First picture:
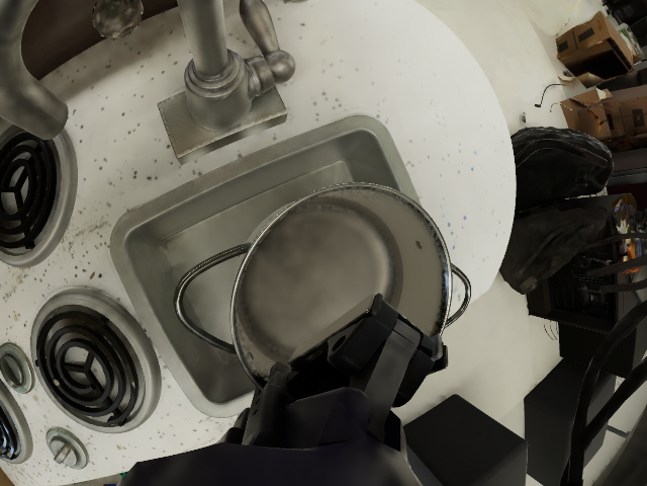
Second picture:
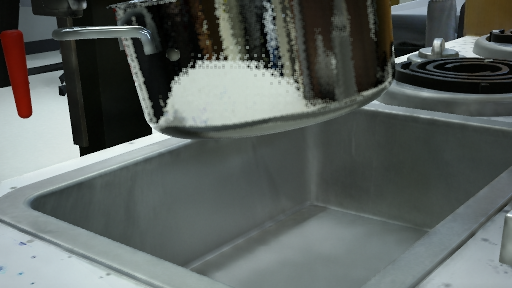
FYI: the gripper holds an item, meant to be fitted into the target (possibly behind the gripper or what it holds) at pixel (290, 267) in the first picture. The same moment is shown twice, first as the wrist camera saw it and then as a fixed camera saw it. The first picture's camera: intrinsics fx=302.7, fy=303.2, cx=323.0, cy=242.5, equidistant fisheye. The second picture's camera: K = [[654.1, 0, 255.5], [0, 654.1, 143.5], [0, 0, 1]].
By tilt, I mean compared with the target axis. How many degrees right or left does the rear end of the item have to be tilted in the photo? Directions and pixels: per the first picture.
7° left.
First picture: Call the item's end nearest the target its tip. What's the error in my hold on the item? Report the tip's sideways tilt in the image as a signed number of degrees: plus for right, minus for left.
-7°
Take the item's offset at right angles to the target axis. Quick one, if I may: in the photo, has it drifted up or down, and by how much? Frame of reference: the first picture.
Down, 9 mm
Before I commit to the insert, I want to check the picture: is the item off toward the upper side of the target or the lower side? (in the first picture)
It's off toward the lower side in the picture.
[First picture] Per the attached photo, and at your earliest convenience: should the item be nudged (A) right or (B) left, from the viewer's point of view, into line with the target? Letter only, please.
B
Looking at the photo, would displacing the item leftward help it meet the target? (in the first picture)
Yes
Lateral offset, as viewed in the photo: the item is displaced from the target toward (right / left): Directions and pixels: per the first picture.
Right
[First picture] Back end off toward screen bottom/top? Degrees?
Toward screen bottom, 5°
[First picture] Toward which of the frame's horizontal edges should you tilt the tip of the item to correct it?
Toward the bottom edge
